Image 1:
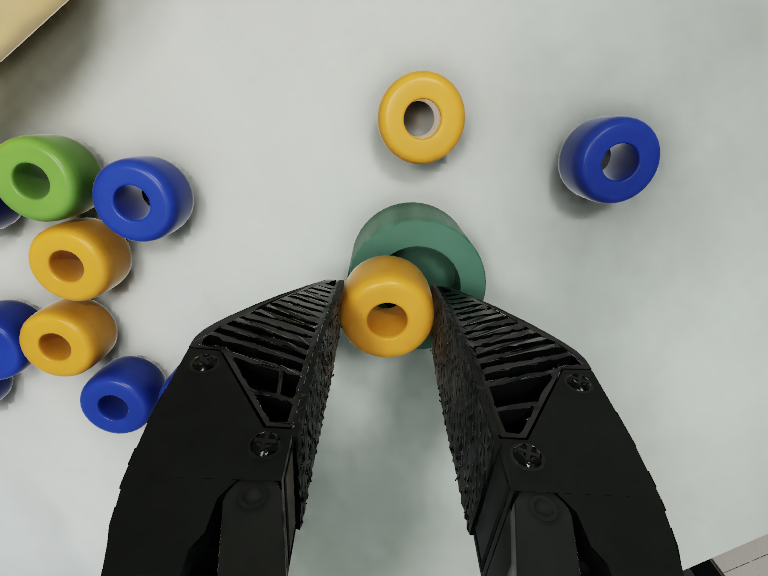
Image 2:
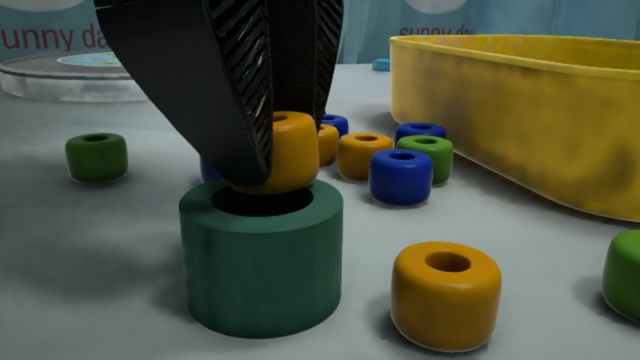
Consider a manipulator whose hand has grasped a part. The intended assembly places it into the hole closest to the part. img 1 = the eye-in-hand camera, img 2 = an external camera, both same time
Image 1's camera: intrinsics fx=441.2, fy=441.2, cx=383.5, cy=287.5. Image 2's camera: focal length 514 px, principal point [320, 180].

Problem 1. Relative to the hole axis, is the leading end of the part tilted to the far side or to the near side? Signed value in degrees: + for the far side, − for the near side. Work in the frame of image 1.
-5

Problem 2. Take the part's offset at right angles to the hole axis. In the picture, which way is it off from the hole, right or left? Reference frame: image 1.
left
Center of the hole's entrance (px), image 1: [416, 289]
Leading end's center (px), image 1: [386, 291]
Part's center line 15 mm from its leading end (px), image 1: [387, 314]
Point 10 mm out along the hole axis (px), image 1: [419, 300]
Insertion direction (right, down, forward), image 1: [-0.01, -0.36, 0.93]
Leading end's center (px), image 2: [273, 181]
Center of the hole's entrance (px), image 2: [262, 197]
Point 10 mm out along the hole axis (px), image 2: [261, 163]
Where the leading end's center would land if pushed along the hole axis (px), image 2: [273, 185]
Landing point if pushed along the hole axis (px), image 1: [386, 290]
